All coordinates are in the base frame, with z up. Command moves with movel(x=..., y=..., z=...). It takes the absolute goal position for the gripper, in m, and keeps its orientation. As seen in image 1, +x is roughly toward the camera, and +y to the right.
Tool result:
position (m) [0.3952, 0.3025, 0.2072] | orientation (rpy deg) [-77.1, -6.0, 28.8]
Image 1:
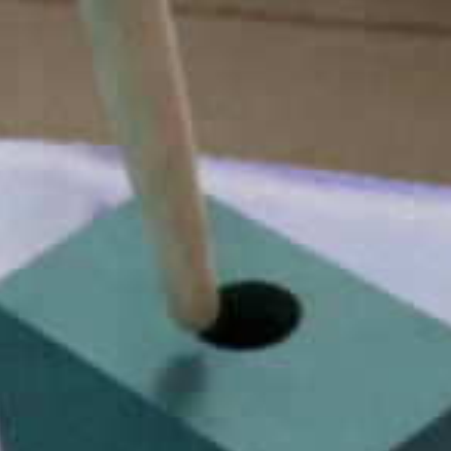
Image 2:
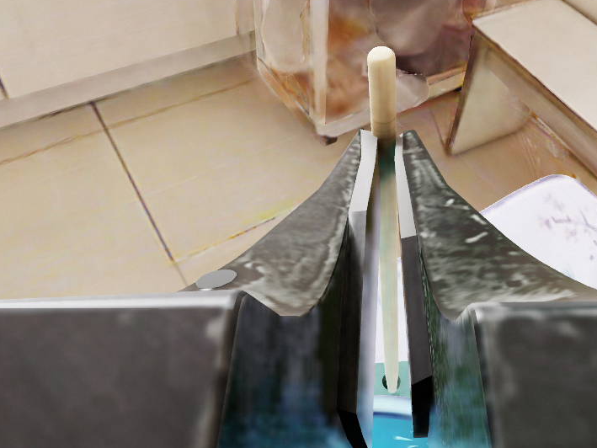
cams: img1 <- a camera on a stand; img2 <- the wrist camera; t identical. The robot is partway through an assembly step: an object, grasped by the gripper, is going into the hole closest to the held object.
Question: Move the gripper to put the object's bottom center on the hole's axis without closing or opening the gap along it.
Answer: movel(x=0.3929, y=0.3064, z=0.2072)
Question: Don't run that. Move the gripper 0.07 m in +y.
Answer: movel(x=0.3952, y=0.3725, z=0.2072)
